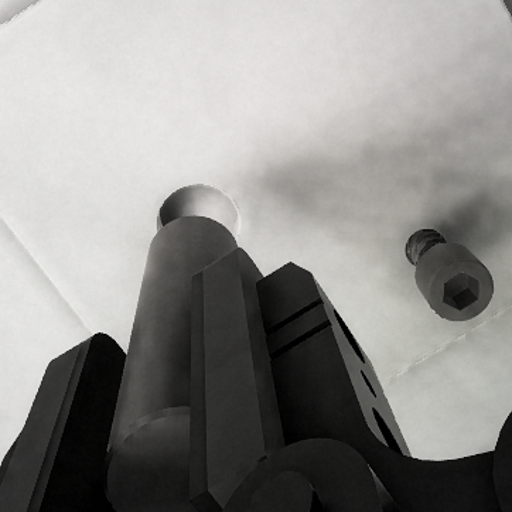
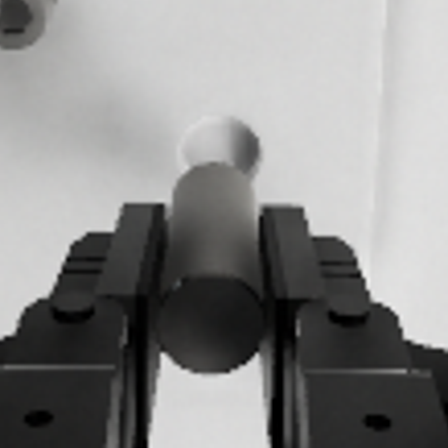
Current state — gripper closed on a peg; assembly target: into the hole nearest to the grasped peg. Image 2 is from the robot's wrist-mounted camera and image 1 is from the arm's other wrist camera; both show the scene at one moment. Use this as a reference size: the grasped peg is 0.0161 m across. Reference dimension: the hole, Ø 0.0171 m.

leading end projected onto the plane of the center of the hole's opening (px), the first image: (195, 213)
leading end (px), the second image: (213, 201)
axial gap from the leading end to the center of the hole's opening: 20.5 mm
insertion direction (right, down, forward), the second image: [0.00, -0.27, 0.96]
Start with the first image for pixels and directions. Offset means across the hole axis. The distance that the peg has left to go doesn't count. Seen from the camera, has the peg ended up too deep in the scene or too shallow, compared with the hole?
Too shallow
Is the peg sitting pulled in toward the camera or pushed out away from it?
Pulled in toward the camera, 2.3 mm.
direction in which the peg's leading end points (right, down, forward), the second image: [-0.01, -0.26, 0.97]
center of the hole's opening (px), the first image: (198, 224)
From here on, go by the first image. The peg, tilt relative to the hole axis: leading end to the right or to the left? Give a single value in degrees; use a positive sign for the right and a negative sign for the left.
1
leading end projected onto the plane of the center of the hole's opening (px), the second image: (216, 166)
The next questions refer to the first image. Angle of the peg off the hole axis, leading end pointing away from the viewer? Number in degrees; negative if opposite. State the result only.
-1
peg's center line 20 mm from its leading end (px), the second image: (212, 243)
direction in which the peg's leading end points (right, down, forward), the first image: [-0.07, -0.21, 0.98]
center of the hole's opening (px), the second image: (219, 155)
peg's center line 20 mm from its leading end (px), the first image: (190, 319)
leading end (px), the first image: (193, 257)
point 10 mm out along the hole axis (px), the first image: (198, 244)
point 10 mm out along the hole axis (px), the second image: (218, 171)
